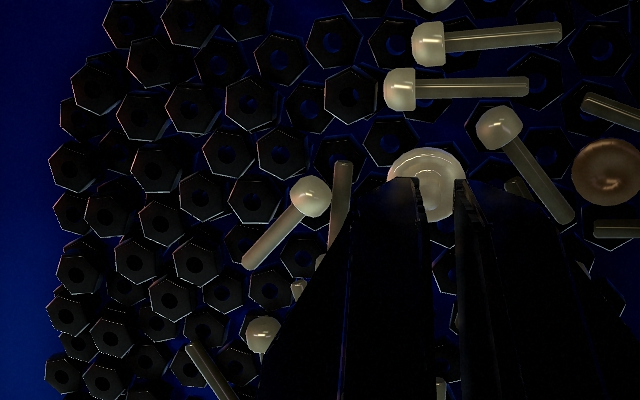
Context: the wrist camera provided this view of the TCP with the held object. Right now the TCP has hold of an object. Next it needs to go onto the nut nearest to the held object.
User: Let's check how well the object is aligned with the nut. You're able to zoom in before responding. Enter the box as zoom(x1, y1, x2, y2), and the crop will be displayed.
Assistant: zoom(370, 120, 500, 250)
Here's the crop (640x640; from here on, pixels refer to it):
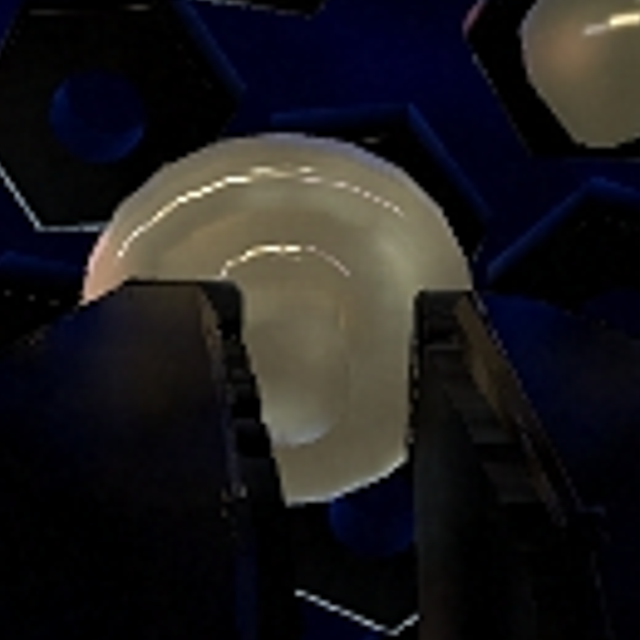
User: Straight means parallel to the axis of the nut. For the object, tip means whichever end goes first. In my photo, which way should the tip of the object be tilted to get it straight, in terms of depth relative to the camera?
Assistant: Away from the camera
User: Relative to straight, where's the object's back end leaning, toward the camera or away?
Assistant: It's leaning away from the camera.
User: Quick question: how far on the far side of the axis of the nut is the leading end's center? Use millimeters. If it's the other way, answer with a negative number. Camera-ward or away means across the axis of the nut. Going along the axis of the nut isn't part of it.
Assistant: 1.1
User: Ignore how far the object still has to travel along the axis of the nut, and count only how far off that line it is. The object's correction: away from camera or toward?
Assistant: Toward the camera.
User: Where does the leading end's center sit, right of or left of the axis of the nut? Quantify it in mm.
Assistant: 1.6 mm left
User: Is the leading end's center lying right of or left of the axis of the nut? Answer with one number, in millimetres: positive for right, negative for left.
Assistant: -1.6
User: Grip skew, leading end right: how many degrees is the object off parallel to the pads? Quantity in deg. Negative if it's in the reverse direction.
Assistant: -0.6
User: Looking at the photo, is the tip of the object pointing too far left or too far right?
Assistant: It's pointing too far left.
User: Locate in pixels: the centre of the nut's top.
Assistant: (347, 248)
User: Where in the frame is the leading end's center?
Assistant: (274, 311)
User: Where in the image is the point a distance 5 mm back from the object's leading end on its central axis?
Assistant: (285, 387)
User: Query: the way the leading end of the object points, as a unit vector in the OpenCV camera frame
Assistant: [0.06, -0.46, 0.89]
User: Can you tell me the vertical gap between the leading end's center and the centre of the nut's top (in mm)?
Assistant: 4.5
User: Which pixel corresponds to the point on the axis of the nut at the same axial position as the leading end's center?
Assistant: (336, 290)
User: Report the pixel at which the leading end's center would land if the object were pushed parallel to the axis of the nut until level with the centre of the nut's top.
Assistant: (287, 268)
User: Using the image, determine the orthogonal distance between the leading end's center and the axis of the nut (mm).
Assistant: 2.0
